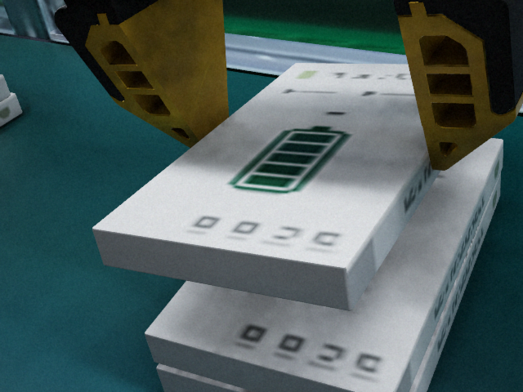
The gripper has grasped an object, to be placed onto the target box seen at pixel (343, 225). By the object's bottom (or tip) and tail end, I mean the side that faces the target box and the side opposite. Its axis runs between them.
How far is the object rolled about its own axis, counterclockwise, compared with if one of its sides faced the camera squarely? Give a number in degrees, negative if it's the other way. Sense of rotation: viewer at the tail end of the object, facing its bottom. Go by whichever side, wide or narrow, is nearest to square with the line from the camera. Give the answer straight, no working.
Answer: -28.4
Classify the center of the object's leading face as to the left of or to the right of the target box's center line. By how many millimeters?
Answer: Left, 6 mm
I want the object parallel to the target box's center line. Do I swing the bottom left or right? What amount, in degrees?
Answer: Left, 0.6°
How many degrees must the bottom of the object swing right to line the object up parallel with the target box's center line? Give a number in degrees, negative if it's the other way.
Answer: -0.6
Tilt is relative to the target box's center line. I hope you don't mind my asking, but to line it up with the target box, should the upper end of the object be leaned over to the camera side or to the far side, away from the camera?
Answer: Camera side
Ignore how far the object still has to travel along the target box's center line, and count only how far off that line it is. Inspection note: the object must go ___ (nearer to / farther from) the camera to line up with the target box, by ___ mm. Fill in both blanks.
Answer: Nearer to, 3 mm
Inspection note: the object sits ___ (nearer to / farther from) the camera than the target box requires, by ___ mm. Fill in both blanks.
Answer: Farther from, 3 mm
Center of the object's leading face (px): (318, 171)
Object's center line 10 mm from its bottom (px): (314, 144)
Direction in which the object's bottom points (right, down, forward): [0.17, 0.87, 0.47]
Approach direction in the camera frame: [0.16, 0.81, 0.56]
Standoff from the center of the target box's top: 21 mm
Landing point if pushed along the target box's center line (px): (325, 221)
